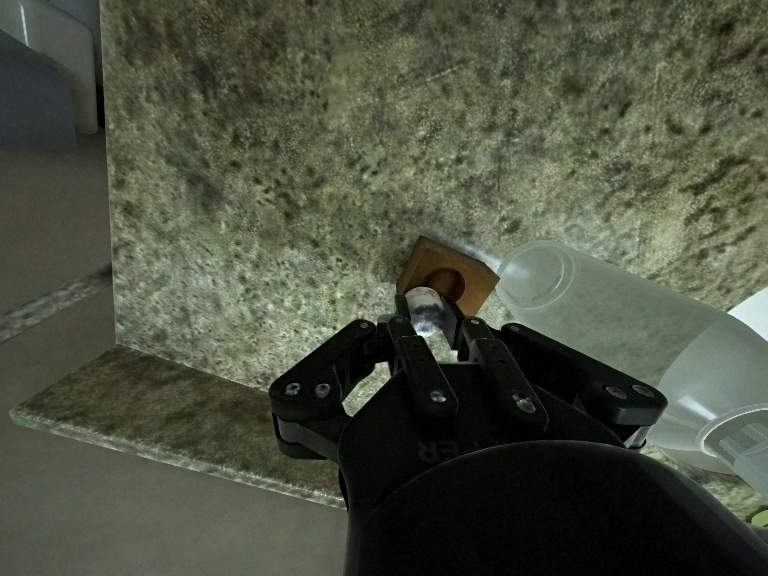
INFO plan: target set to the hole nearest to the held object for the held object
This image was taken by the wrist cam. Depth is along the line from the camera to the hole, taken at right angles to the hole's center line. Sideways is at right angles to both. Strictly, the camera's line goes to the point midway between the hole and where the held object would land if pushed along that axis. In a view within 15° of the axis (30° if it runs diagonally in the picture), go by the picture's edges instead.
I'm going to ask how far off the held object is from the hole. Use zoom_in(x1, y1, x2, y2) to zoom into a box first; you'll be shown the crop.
zoom_in(380, 240, 520, 380)
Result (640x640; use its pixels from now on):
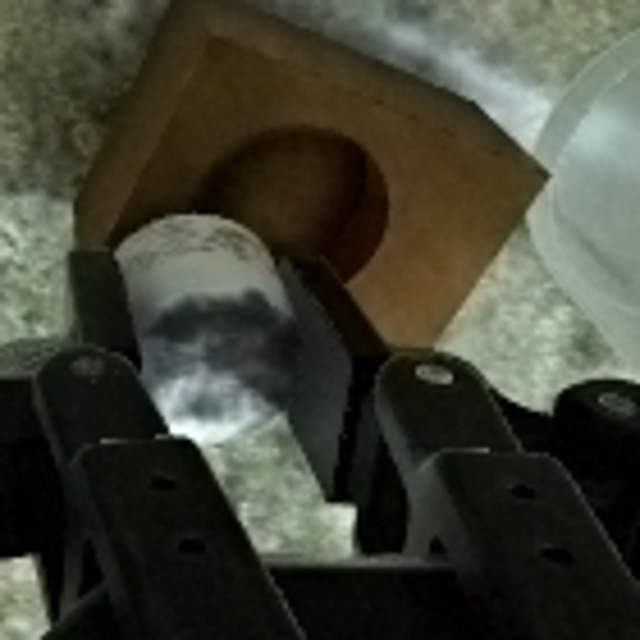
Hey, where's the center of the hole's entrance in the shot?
(288, 217)
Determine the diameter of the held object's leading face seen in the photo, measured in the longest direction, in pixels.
179 px
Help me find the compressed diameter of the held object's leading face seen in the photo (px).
146 px
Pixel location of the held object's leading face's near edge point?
(161, 219)
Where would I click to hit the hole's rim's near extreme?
(261, 130)
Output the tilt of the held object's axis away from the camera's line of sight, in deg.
34.6°
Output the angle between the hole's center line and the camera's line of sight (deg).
27.9°
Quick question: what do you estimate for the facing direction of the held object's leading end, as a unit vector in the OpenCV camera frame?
[-0.01, -0.49, 0.87]
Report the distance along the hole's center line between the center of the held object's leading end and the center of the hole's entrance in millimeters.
4 mm
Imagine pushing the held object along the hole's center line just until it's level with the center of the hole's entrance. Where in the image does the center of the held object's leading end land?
(185, 280)
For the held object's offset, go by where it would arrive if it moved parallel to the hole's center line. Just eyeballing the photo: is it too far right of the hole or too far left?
It's too far left.
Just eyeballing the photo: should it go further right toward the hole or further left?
It should go further right.
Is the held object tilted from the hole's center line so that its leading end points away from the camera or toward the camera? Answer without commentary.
toward
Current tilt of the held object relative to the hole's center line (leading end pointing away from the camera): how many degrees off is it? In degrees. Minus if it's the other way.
-4.8
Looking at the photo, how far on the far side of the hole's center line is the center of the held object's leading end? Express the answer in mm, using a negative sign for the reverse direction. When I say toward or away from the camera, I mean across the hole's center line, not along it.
5
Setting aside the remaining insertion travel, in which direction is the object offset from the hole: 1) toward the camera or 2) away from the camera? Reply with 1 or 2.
2
